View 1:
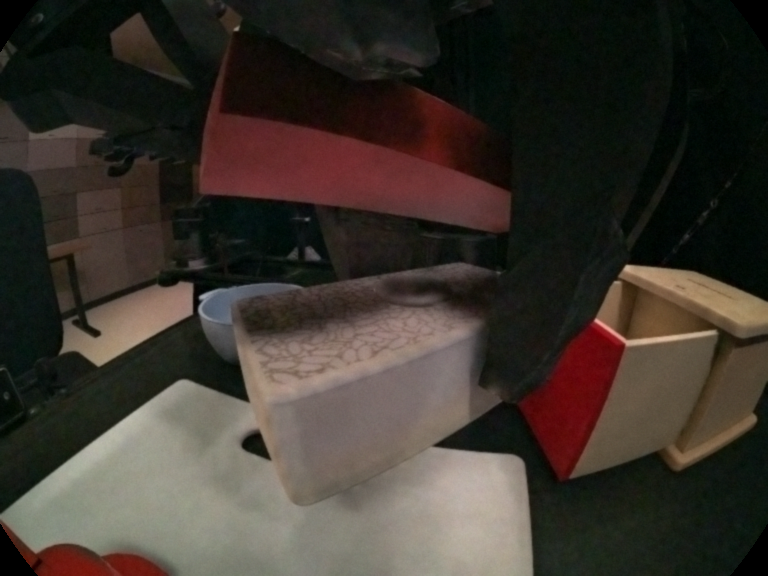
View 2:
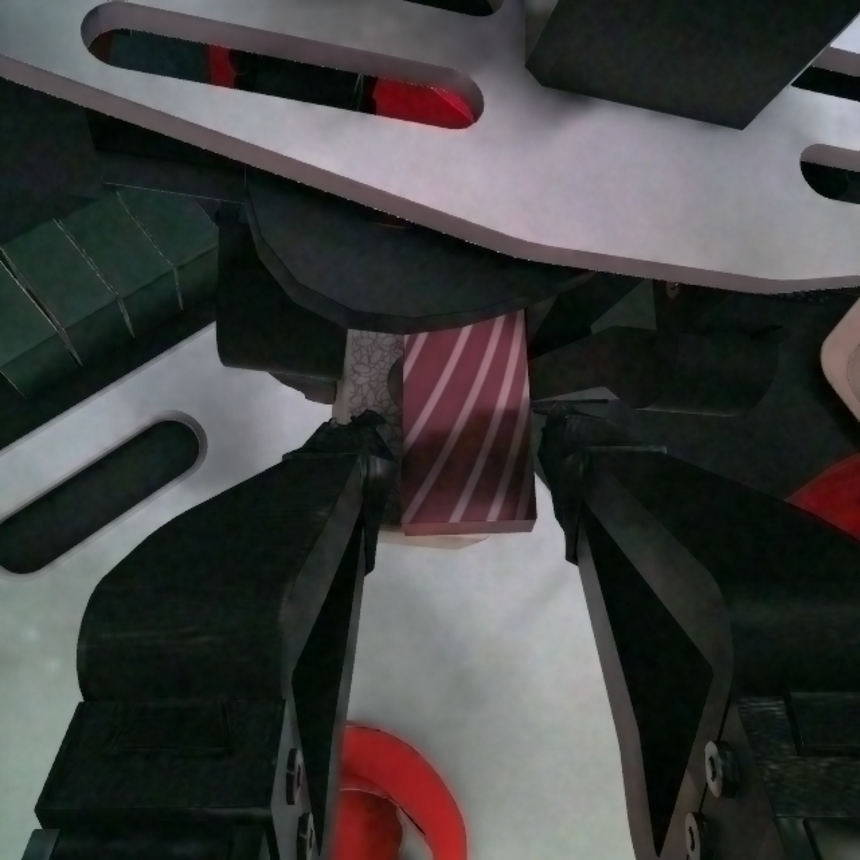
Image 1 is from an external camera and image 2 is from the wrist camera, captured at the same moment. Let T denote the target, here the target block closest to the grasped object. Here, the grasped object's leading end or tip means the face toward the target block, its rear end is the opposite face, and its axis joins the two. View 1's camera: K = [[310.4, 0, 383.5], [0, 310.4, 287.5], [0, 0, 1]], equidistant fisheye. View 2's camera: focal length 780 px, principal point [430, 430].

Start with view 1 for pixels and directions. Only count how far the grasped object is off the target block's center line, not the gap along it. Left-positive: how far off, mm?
-3 mm

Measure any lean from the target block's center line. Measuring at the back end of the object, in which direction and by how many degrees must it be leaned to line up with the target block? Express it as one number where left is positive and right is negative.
-4°

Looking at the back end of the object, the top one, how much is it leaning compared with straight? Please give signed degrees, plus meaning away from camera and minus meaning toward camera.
+17°

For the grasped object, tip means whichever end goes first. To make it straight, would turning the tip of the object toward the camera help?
No

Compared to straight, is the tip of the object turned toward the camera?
Yes

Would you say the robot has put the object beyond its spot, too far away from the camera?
No

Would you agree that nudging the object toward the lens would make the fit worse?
Yes
